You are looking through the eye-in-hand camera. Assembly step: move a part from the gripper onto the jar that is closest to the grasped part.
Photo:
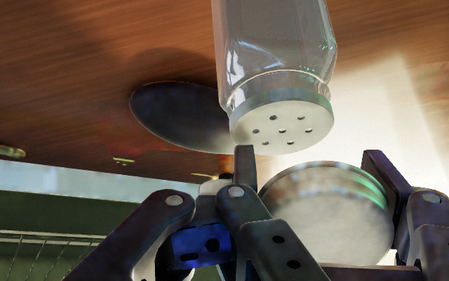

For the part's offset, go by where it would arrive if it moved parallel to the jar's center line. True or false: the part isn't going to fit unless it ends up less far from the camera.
False
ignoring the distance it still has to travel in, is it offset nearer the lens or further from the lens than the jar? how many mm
nearer the lens, 2.7 mm
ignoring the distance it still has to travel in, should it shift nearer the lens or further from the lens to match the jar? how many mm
further from the lens, 2.7 mm
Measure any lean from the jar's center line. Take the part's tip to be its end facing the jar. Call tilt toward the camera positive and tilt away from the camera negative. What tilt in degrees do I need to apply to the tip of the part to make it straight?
+25°
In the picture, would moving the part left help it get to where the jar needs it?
Yes
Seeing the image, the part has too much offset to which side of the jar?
The right
